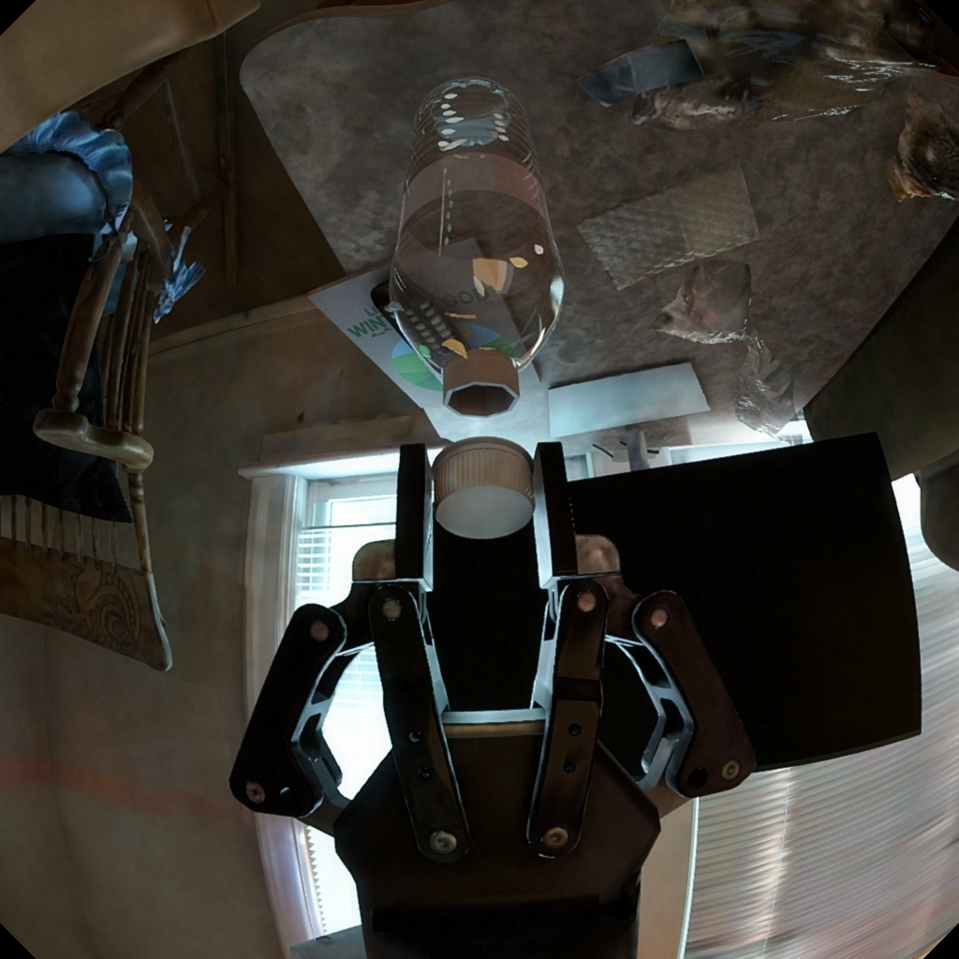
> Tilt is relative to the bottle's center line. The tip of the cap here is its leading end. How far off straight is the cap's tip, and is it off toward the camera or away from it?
19°, away from the camera
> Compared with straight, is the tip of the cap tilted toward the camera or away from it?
The tip is tilted 19° away from the camera.
